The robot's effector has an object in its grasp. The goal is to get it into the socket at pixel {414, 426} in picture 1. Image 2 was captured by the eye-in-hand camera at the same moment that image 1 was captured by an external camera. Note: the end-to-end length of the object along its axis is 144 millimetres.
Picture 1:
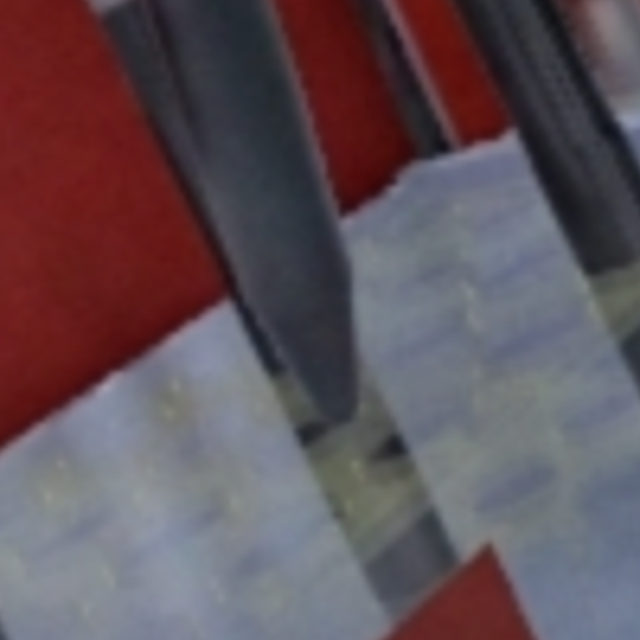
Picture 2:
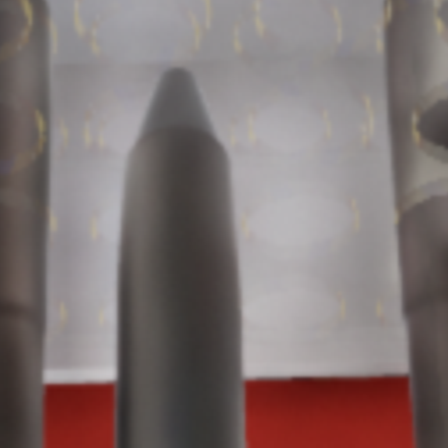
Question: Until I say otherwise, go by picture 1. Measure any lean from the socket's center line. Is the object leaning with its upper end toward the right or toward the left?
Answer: Its upper end is leaning toward the right.
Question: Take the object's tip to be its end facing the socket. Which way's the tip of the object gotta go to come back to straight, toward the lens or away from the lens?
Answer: Toward
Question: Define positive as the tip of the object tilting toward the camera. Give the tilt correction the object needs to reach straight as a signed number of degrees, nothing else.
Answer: 7.3
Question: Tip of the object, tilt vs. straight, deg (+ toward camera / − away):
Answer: -7.3°
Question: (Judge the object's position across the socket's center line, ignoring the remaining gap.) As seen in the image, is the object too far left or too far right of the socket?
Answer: Too far left
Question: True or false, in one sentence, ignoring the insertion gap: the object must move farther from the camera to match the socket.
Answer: False, it must not move farther from the camera.
